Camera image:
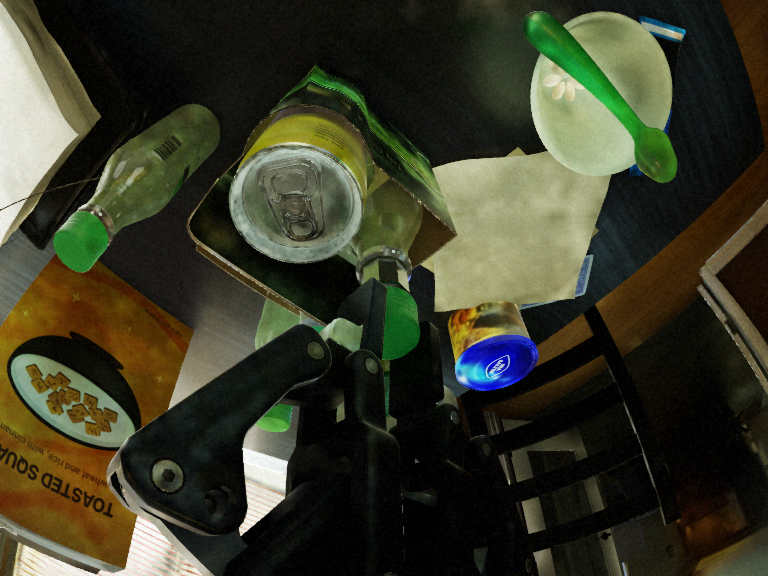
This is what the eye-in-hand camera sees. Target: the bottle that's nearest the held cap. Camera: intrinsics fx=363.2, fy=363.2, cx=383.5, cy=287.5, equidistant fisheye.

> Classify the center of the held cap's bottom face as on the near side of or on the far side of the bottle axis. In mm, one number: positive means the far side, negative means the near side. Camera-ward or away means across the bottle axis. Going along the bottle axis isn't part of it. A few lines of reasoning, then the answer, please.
Leading end at (385, 309), bottle at (385, 298)
Gap along the axis ≈ 2.8 mm
Pushed straight on, it lands at (385, 304)
Its miss has a component of 6.3 px to the far side
Scale that way ≈ 1.69 px/mm
Offset = 6.3 / 1.69 = 3.7 mm
So: 3.7
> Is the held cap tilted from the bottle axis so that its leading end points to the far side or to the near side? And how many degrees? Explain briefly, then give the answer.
Leading end at (385, 309)
10 mm back along its center line: (386, 324)
If it were straight, that would be at (386, 327)
The difference has a component of 2.3 px to the near side
At about 1.66 px/mm, that's 2.3 / 1.66 = 1.4 mm
Its tail end leans asin(1.4 / 10) = 8° that way, so its leading end points to the far side
So: far side, 8 degrees
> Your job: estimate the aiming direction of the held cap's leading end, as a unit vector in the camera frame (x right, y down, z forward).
[-0.04, -0.56, 0.83]
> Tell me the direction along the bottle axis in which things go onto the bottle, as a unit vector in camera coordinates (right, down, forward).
[-0.04, -0.67, 0.74]
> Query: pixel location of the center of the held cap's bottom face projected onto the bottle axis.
(385, 302)
